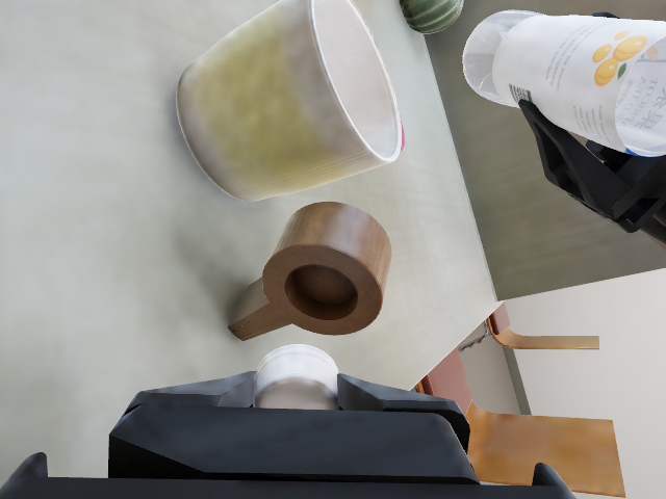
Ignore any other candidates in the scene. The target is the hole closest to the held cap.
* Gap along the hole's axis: 36.9 mm
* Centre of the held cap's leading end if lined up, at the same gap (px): (297, 361)
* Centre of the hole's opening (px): (320, 293)
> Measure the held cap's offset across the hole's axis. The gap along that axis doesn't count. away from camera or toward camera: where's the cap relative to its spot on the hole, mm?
away from camera, 9.3 mm
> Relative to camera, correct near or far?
Near
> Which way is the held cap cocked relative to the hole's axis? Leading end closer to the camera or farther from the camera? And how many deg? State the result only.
Farther, 17 degrees
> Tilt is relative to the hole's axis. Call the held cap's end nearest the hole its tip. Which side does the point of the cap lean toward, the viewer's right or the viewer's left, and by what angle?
The viewer's left, 11°
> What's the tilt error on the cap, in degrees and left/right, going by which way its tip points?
11° left
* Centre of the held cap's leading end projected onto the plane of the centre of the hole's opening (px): (320, 309)
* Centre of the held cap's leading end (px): (297, 377)
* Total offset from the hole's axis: 9.5 mm
